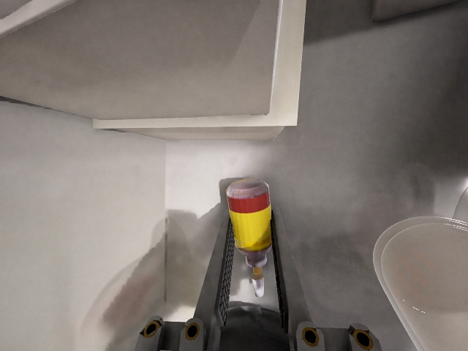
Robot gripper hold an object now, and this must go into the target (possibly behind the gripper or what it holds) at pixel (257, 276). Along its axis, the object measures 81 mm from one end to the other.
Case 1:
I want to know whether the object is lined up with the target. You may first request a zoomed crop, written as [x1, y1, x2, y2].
[210, 200, 310, 300]
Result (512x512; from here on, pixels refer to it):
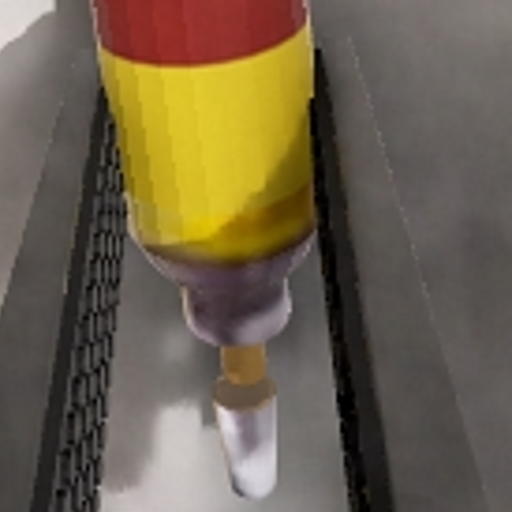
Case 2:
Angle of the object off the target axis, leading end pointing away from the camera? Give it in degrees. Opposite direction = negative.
7
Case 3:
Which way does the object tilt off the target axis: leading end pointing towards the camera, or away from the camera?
Away
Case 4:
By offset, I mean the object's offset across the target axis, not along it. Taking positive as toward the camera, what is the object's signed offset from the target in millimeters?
-4.4 mm
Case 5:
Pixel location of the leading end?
(245,368)
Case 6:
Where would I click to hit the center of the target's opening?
(243,390)
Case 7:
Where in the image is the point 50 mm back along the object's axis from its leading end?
(211,99)
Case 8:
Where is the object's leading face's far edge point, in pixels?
(243,351)
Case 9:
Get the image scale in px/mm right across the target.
6.1
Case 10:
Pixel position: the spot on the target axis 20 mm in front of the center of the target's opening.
(231,275)
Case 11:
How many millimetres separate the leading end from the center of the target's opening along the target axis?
0.8 mm
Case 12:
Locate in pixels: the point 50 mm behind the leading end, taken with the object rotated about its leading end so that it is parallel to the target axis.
(215,82)
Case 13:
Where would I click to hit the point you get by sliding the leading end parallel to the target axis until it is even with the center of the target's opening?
(245,372)
